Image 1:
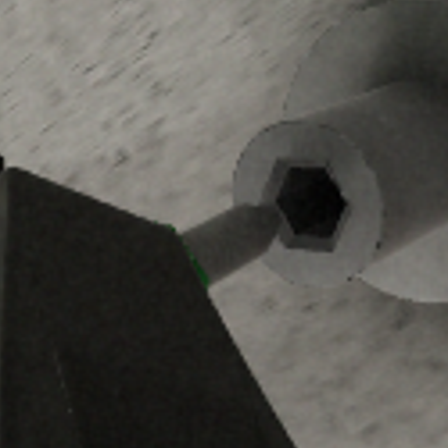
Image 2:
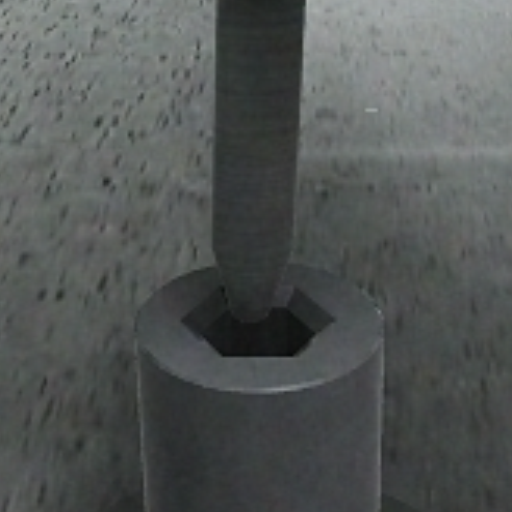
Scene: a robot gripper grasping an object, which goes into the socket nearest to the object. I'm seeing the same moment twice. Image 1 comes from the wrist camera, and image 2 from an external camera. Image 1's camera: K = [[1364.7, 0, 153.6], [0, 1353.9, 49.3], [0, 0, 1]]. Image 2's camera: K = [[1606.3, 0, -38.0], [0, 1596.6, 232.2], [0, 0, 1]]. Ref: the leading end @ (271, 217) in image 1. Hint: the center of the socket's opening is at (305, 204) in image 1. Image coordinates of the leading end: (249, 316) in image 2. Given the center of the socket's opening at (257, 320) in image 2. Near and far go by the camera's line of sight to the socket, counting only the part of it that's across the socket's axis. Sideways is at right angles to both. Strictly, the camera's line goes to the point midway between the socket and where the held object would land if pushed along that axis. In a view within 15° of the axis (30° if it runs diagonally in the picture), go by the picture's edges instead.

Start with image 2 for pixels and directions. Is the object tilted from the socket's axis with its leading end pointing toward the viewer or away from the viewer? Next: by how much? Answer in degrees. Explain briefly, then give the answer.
If it were straight, the object would be seen about 58° from end-on
It's seen about 62° from end-on
Its tail end leans 62 - 58 = 4° away from the viewer, so its leading end points toward the viewer
Final answer: Toward, 4 deg
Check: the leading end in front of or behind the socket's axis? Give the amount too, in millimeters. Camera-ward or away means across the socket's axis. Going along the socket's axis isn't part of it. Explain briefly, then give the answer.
Image 2: leading end at (249, 316), socket at (257, 320)
Image 1: leading end at (271, 217), socket at (305, 204)
Let g be the gap along the axis, d the offset away from image 2's camera, and s the offset to the right in image 2
s ≈ -0.6 mm
In image 2 it looks 0.3 mm out along the axis: 0.85 g + 0.53 d = 0.3
In image 1 it looks 4.6 mm out along the axis: 0.53 g - 0.84 d - 0.1 s = 4.6
Solving: g = 2.7 mm, d = -3.7 mm
Final answer: In front, 3.7 mm
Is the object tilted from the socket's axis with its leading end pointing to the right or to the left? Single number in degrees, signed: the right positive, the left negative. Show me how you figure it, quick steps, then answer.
Leading end at (249, 316)
20 mm back along its center line: (257, 101)
If it were straight, that would be at (245, 108)
The difference has a component of 12.2 px to the right
At about 12.49 px/mm, that's 12.2 / 12.49 = 1.0 mm
Its tail end leans asin(1.0 / 20) = 3° that way, so its leading end points to the left
Final answer: -3
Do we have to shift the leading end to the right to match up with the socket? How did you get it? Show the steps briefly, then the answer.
Leading end at (249, 316), socket at (257, 320)
Gap along the axis ≈ 2.7 mm
Pushed straight in, it lands at (250, 342)
Its miss has a component of 7.4 px to the left
Scale that way ≈ 11.46 px/mm
Offset = 7.4 / 11.46 = 0.6 mm
Final answer: Yes
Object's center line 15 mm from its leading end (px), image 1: (216, 248)
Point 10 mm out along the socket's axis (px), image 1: (265, 222)
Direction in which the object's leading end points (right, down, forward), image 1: [0.50, -0.14, 0.85]
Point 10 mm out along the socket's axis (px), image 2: (255, 223)
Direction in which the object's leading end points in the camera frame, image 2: [0.05, 0.90, 0.42]
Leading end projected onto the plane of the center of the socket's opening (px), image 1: (282, 213)
